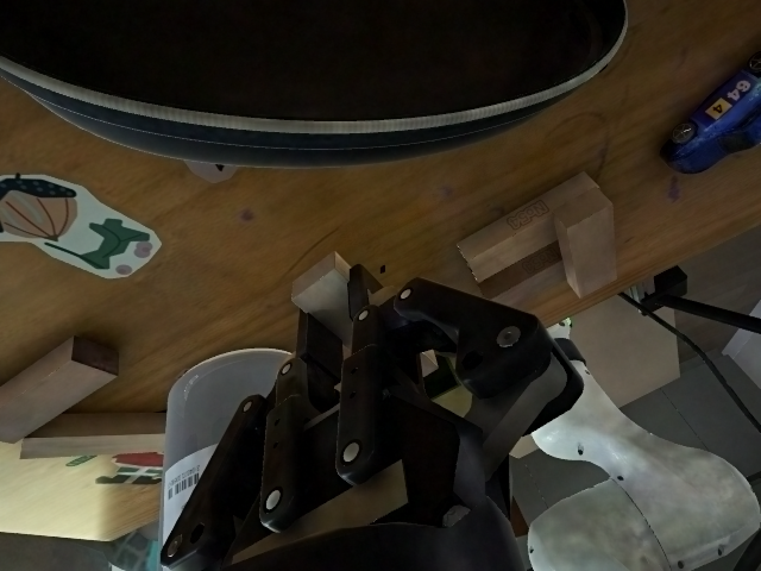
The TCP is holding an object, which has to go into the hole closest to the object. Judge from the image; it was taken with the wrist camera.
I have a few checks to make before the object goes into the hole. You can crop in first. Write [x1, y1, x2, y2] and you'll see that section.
[300, 230, 530, 460]
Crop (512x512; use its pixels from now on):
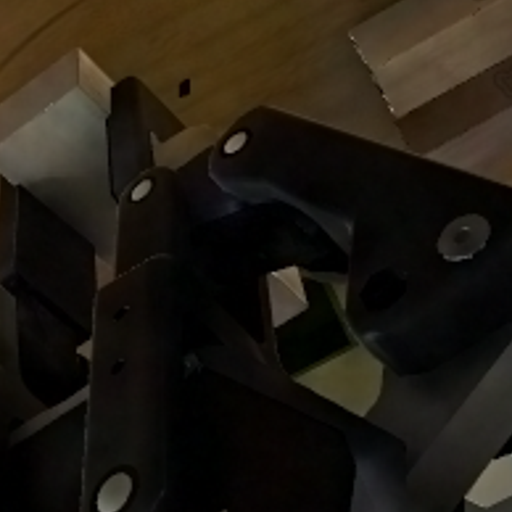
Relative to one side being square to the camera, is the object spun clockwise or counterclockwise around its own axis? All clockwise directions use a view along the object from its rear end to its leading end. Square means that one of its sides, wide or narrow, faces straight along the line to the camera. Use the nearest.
Clockwise
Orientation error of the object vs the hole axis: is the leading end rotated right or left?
Right
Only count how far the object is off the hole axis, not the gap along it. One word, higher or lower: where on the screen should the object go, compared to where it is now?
lower
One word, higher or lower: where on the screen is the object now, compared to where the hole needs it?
higher
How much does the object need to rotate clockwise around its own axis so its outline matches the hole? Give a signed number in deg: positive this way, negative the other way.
-2
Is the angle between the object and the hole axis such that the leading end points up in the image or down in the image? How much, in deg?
Down, 16 degrees
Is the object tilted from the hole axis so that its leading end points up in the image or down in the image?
Down
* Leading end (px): [258, 312]
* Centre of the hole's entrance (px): [279, 337]
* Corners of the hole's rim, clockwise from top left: [213, 331], [318, 274], [350, 344], [239, 402]
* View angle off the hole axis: 27 degrees
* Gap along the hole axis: 11.0 mm
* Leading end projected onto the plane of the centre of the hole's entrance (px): [276, 327]
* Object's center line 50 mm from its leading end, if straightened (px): [160, 225]
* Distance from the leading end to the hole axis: 2.6 mm
